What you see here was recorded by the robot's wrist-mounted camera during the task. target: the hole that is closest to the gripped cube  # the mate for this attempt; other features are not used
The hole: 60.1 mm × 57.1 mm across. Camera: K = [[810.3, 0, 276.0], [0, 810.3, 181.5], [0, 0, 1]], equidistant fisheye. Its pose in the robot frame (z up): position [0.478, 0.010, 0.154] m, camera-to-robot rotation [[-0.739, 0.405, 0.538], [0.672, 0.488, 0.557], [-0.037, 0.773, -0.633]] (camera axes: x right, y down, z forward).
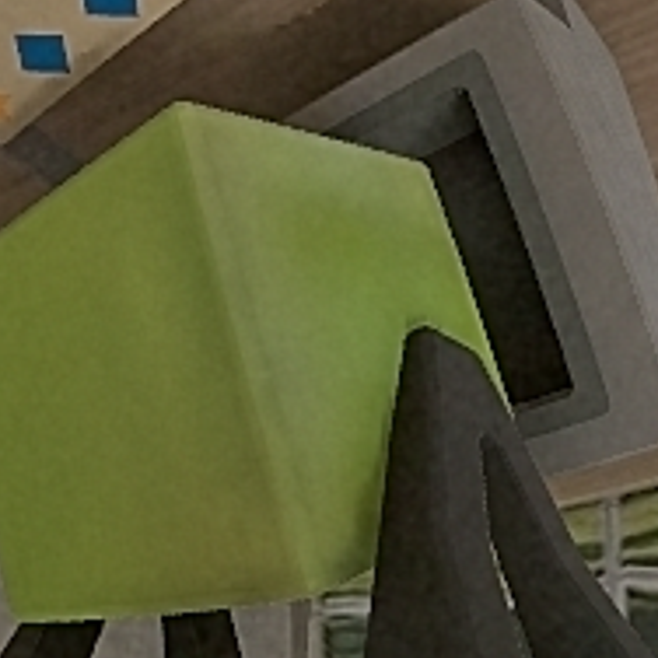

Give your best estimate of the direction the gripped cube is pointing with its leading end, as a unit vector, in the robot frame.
[0.00, 0.90, -0.43]
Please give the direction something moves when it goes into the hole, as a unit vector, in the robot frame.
[0.00, 0.89, -0.46]
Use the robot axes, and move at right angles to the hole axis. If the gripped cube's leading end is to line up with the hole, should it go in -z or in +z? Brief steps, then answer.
Move down in the image ≈ -12.8 mm, along [0.19, 0.45, 0.87]
Move away from the camera ≈ -2.5 mm, along [0.98, -0.09, -0.17]
z: -12.8 × 0.87 + -2.5 × -0.17 = -10.7 mm
Final answer: -z
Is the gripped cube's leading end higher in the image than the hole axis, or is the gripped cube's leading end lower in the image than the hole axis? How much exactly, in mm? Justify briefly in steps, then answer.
Leading end at (341, 370), hole at (377, 293)
Gap along the axis ≈ 11.6 mm
Pushed straight in, it lands at (375, 363)
Its miss has a component of 69.1 px down in the image
Scale that way ≈ 5.41 px/mm
Offset = 69.1 / 5.41 = 12.8 mm
Final answer: lower, 12.8 mm
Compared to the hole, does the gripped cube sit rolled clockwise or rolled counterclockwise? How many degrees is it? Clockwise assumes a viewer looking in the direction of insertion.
counterclockwise, 1 deg
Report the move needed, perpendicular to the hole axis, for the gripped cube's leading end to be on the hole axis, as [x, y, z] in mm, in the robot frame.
[-5.0, -5.6, -10.7]
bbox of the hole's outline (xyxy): [222, 81, 576, 475]
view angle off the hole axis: 31 deg
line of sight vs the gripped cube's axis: 34 deg
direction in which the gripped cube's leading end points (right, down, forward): [0.62, 0.10, 0.78]
